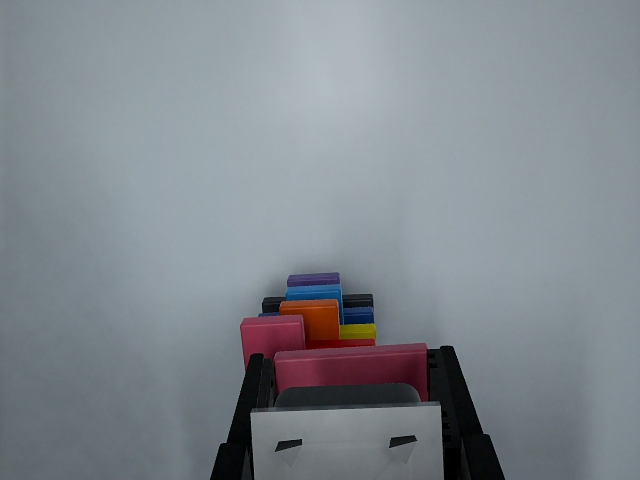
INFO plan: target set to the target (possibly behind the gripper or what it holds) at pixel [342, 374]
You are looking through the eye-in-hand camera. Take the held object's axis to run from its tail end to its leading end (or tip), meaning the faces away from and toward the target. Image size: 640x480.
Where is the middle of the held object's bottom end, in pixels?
(353, 378)
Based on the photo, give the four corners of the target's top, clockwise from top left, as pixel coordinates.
(305, 347), (376, 345), (379, 401), (309, 403)
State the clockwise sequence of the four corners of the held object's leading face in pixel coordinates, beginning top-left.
(275, 350), (426, 341), (430, 406), (281, 415)
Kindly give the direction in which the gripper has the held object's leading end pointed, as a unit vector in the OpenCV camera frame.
[0.04, -0.19, 0.98]
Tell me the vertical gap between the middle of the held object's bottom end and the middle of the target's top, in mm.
27 mm
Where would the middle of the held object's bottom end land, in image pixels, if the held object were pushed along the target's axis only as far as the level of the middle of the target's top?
(353, 341)
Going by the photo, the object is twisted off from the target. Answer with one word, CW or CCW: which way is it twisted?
CCW
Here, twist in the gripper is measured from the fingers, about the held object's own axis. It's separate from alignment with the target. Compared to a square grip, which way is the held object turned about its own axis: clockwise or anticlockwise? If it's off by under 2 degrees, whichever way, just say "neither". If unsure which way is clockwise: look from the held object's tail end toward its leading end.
neither
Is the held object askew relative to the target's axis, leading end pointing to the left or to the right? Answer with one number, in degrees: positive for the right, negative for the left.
-0.6
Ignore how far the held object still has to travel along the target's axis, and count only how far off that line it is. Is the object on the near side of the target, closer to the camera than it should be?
Yes
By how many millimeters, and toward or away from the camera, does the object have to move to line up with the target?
12 mm away from the camera.
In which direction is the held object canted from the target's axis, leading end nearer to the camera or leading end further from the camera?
Further
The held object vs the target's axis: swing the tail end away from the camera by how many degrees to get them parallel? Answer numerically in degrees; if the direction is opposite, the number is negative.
3.7
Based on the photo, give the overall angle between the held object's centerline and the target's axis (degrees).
3.8 degrees
